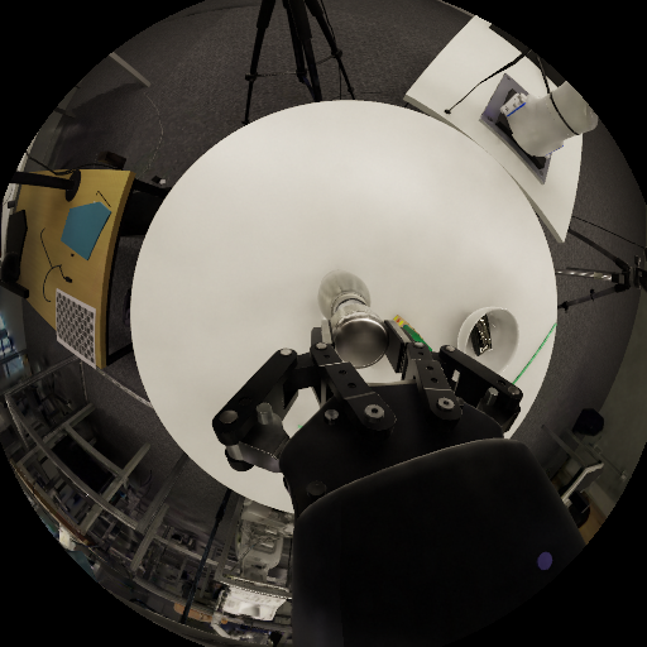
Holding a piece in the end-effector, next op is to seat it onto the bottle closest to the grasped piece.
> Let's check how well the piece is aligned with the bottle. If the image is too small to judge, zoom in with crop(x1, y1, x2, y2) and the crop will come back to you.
crop(290, 260, 420, 390)
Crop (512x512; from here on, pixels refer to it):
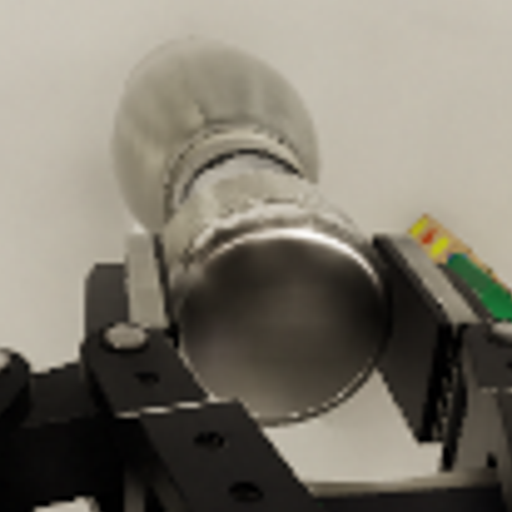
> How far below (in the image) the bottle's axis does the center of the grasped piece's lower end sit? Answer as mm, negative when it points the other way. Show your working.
Leading end at x=256, y=269, bottle at x=246, y=219
Gap along the axis ≈ 36.6 mm
Pushed straight on, it lands at x=237, y=225
Its miss has a component of 6.0 px toward the bottom of the picture
Scale that way ≈ 4.36 px/mm
Offset = 6.0 / 4.36 = 1.4 mm
=> 1.4
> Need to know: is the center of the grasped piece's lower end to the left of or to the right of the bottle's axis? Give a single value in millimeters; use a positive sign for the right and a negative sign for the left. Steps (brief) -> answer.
Leading end at x=256, y=269, bottle at x=246, y=219
Gap along the axis ≈ 36.6 mm
Pushed straight on, it lands at x=237, y=225
Its miss has a component of 9.6 px to the left
Scale that way ≈ 4.44 px/mm
Offset = 9.6 / 4.44 = 2.2 mm
=> -2.2
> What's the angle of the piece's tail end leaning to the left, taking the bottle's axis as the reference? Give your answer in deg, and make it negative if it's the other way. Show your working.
Leading end at x=256, y=269
20 mm back along its center line: x=277, y=316
If it were straight, that would be at x=270, y=301
The difference has a component of 7.7 px to the right
At about 5.95 px/mm, that's 7.7 / 5.95 = 1.3 mm
Its tail end leans asin(1.3 / 20) = 4° that way, so its leading end points to the left
=> -4
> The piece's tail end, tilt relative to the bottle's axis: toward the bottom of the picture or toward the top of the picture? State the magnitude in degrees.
8 degrees down
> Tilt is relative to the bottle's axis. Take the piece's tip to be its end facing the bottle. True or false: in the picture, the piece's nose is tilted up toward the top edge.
True
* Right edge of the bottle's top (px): x=317, y=220
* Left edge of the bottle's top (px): x=174, y=219
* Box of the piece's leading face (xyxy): [151, 169, 357, 361]
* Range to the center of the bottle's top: 20.9 cm
